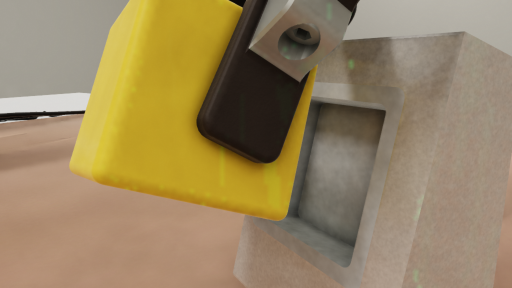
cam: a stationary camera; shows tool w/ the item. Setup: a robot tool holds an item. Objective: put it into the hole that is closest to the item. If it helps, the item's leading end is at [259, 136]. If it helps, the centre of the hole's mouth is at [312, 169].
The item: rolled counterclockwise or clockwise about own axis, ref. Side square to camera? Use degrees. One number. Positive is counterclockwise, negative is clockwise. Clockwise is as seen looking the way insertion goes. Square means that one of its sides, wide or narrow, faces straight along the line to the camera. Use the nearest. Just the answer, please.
12
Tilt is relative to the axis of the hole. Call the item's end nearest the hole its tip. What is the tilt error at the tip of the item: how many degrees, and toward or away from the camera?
2° toward the camera
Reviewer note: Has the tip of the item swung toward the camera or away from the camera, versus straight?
The tip has swung 2° toward the camera.
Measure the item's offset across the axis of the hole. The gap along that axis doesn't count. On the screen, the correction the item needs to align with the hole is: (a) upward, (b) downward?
(b) downward
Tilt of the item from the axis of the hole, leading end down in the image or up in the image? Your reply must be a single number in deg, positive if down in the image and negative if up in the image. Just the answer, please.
8
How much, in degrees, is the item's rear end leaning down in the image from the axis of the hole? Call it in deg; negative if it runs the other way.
-8
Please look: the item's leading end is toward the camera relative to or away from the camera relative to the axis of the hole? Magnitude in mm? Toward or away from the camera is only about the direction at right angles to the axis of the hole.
Away, 1.4 mm
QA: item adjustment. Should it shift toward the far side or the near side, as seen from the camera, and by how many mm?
Near side, 1.4 mm
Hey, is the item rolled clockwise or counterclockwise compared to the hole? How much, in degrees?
Counterclockwise, 11 degrees
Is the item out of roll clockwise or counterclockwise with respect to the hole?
Counterclockwise
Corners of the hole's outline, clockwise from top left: [285, 93], [387, 104], [348, 271], [260, 214]
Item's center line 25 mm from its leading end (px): [190, 112]
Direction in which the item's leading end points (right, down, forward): [0.83, 0.27, 0.50]
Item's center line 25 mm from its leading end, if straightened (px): [189, 124]
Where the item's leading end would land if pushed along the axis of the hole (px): [313, 145]
